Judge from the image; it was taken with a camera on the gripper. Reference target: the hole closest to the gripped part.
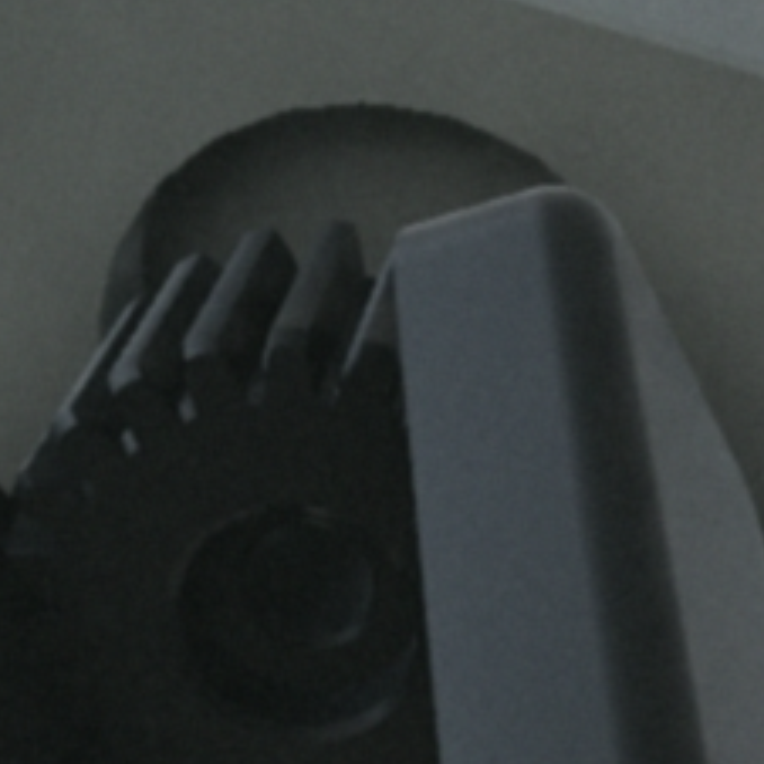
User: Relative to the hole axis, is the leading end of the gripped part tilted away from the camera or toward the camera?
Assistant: Away
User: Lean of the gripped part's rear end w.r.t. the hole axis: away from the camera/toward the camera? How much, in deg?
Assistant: Toward, 5 deg
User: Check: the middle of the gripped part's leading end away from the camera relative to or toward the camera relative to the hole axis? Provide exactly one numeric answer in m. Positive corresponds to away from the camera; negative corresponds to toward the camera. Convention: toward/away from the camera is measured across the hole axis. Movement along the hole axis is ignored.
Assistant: 0.002
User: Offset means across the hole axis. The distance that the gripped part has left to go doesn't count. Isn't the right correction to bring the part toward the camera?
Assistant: Yes
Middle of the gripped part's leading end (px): [344, 478]
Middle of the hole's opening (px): [375, 370]
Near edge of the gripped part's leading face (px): [431, 234]
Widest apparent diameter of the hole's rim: 572 px
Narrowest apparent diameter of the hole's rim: 499 px
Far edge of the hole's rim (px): [296, 596]
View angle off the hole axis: 29 deg
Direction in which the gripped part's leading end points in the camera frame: [0.18, -0.29, 0.94]
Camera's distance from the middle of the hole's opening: 9.8 cm
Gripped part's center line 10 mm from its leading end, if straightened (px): [294, 621]
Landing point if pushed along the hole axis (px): [370, 404]
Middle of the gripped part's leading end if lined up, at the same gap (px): [349, 443]
